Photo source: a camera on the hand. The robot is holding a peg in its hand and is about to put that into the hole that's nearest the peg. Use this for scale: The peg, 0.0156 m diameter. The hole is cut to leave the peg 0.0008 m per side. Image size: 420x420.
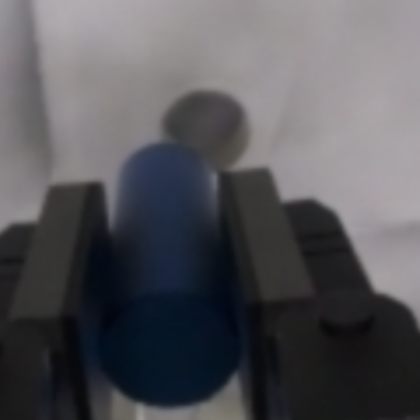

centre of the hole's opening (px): (205, 133)
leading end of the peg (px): (165, 187)
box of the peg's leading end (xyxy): [115, 141, 215, 232]
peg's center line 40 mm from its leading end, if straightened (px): (171, 323)
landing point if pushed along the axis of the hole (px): (162, 117)
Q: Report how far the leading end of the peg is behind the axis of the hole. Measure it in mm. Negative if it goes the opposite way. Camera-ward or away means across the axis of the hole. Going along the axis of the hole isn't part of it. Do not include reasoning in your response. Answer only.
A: -4.1
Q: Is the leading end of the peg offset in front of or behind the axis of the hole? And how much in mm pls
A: in front, 4.1 mm
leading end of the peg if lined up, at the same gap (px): (217, 205)
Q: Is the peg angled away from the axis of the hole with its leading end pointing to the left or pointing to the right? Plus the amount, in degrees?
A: right, 0.3°
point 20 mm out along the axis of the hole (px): (212, 174)
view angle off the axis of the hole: 21.0°
